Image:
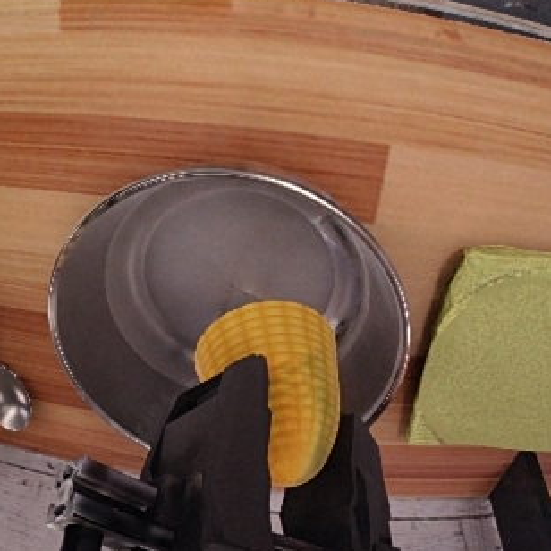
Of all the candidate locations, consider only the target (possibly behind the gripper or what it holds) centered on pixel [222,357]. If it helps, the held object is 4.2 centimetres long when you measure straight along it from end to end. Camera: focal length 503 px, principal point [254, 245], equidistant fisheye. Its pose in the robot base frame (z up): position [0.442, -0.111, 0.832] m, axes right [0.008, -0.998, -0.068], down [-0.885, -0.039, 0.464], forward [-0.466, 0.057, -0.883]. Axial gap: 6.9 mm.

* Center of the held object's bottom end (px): [266, 356]
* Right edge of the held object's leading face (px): [334, 354]
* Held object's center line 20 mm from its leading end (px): [277, 410]
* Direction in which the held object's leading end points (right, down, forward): [-0.13, -0.53, 0.84]
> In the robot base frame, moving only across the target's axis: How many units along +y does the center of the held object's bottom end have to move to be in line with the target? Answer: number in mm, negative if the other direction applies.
13.4
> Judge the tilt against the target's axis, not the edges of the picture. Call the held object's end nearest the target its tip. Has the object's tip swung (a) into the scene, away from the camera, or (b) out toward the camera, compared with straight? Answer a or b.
b
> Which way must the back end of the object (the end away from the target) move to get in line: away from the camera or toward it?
Toward it
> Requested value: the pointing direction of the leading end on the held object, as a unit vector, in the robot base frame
[0.08, 0.20, -0.98]
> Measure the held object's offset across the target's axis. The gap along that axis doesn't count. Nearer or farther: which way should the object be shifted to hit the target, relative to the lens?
Farther
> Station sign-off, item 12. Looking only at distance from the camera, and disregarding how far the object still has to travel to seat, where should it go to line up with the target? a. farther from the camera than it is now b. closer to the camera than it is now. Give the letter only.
a
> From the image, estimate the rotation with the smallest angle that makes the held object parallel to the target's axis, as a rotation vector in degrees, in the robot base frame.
[-12, 5, 0]
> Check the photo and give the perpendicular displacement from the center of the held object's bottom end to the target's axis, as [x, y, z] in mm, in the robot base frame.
[-7.4, 13.4, 0.0]
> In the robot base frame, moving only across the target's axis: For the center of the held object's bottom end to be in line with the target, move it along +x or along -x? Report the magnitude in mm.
7.4 mm -x
